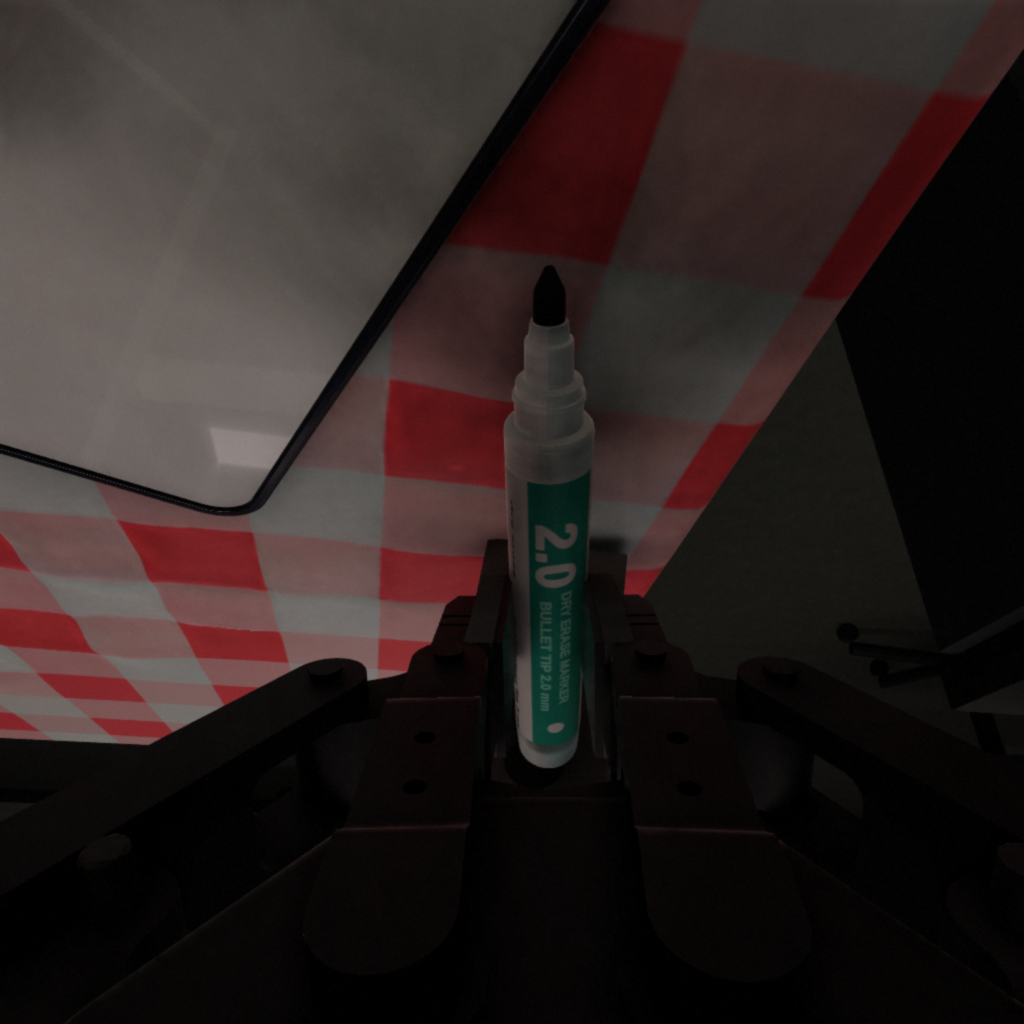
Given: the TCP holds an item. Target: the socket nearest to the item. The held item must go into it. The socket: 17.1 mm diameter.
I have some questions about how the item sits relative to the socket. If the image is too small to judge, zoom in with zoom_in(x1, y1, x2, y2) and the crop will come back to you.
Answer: zoom_in(440, 560, 690, 810)
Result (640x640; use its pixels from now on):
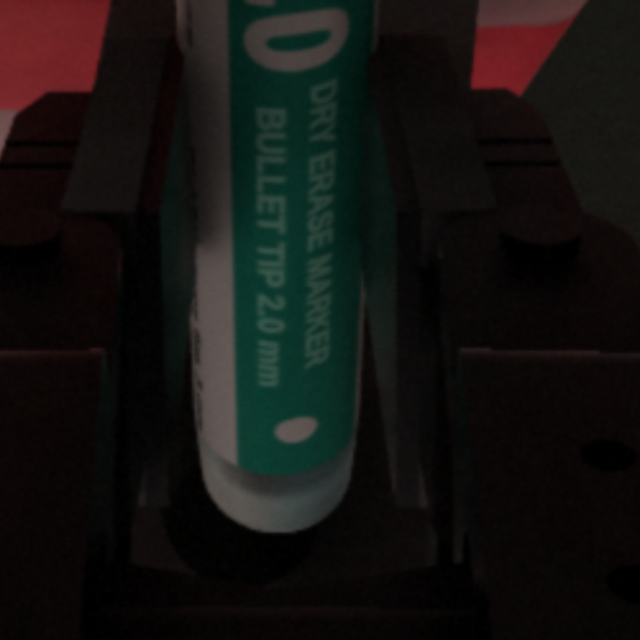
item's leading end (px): (276, 472)
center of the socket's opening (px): (242, 503)
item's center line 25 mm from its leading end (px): (276, 320)
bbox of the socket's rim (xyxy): [161, 422, 323, 588]
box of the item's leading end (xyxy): [202, 409, 350, 539]
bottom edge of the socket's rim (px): (243, 588)
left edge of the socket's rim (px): (161, 503)
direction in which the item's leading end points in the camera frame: [0.03, 0.78, 0.63]

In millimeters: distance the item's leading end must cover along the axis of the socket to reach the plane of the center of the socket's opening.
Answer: Hard to tell when looking along the axis: about 0 to 19 mm. A side view would help.
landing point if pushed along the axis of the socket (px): (275, 488)

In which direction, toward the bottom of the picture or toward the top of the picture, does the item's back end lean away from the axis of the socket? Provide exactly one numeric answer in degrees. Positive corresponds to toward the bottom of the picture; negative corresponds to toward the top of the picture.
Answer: -20

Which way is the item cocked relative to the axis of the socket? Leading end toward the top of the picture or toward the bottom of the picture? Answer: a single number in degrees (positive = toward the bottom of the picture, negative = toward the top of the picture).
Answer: 20

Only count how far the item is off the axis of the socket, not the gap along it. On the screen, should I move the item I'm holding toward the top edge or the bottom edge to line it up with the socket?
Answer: bottom

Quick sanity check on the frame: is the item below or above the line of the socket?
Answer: Above
